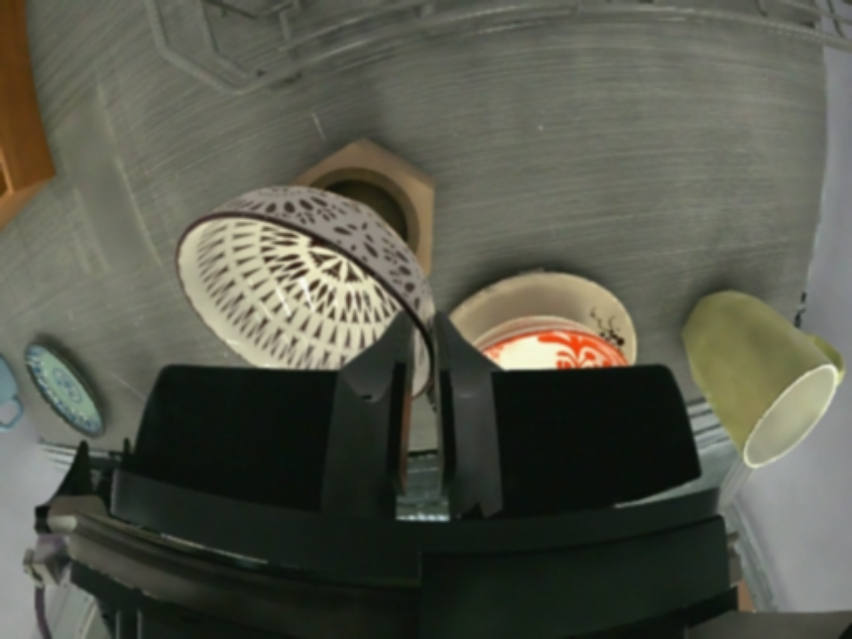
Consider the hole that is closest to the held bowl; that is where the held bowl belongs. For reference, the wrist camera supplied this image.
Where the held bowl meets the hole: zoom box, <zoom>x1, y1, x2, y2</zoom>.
<zoom>230, 100, 500, 370</zoom>
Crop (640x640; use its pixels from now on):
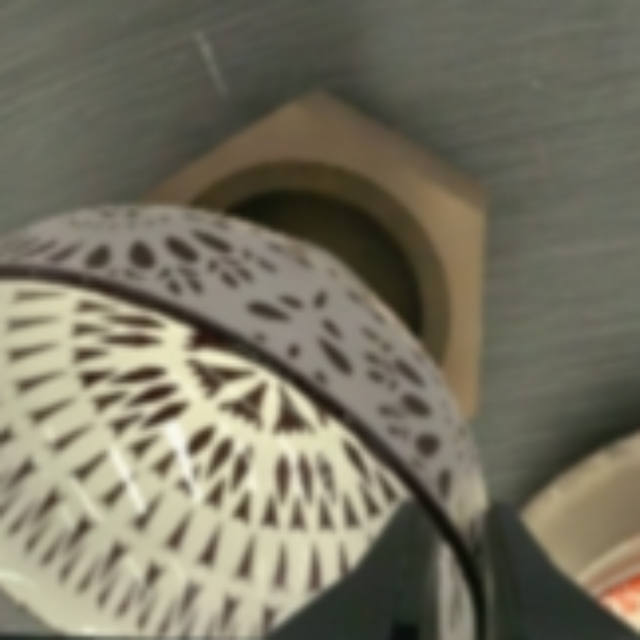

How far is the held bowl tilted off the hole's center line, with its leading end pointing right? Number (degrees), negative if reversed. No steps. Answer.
13

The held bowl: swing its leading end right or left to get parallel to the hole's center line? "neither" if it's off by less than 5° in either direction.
left

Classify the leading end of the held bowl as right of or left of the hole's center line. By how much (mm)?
0 mm

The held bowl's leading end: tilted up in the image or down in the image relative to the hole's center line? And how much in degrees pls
up, 19°

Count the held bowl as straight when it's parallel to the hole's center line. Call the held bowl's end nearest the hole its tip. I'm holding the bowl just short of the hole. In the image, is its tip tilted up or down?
Up

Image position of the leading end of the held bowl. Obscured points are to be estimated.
(284,325)

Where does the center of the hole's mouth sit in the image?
(296,313)

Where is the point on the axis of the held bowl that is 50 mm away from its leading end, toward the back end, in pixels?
(174,508)

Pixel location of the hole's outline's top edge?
(287,188)

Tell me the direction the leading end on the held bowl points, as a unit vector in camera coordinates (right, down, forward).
[0.26, -0.76, 0.60]

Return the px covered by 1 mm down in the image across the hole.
4.4

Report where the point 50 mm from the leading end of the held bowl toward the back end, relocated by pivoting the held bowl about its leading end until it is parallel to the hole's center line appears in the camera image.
(215,431)

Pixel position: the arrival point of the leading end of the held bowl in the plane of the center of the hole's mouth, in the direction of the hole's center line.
(295,310)
